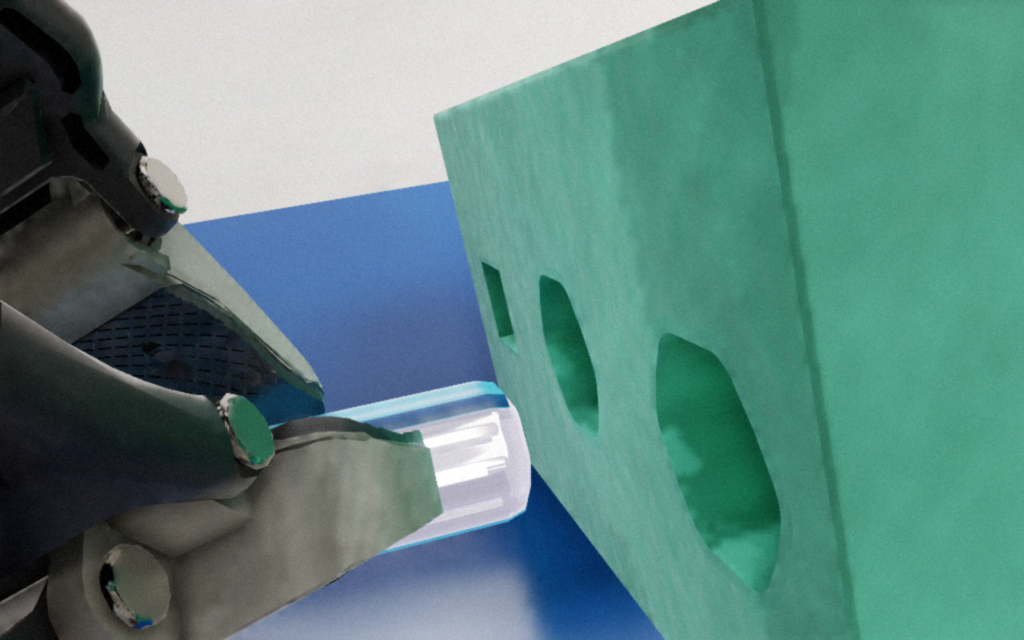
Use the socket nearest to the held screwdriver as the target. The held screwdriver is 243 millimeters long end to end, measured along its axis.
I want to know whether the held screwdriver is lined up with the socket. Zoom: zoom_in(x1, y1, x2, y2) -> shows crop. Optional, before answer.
zoom_in(280, 110, 810, 640)
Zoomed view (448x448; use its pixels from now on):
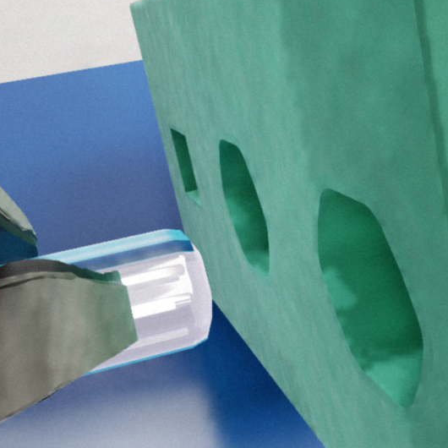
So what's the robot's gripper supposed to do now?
Tilt the held screwdriver's back end 4 degrees toward the bottom of the picture and 2 degrees to the far side, pivoting on its leading end. Move the held screwdriver 11.6 mm toward the top of the picture. Then push it straight in.
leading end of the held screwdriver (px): (202, 281)
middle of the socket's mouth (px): (243, 207)
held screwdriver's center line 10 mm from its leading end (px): (152, 293)
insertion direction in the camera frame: [0.95, -0.27, 0.18]
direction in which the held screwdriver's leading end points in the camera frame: [0.96, -0.20, 0.21]
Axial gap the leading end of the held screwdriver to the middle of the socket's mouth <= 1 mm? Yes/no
no
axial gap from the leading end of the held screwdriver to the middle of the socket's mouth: 12.2 mm
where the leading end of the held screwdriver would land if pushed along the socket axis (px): (261, 263)
